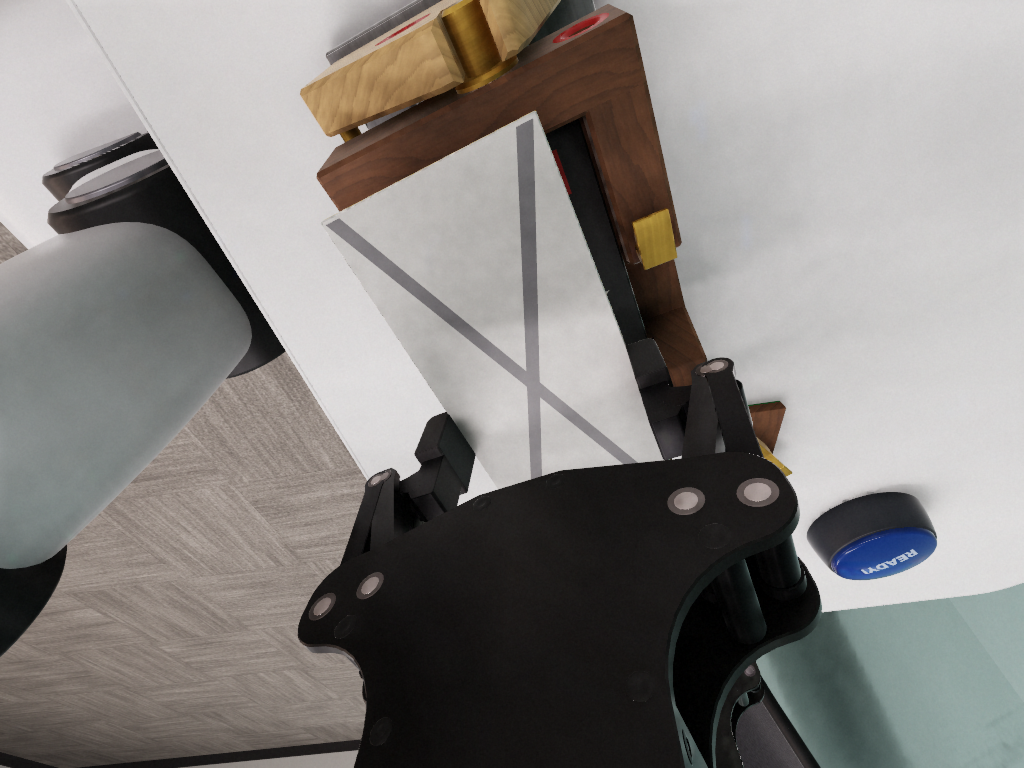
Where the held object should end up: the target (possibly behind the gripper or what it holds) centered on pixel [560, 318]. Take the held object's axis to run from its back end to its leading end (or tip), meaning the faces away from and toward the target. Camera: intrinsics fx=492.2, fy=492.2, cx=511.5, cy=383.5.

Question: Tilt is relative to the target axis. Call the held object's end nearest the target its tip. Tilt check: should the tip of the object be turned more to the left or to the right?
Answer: left

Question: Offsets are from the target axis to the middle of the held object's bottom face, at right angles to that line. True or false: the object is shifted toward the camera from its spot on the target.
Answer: True

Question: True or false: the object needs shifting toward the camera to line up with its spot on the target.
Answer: False

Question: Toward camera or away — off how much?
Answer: 10.7 mm toward the camera.

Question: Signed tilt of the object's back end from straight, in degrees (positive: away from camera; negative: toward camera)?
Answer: -8°

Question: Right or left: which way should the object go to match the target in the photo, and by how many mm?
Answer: Right, 11.6 mm
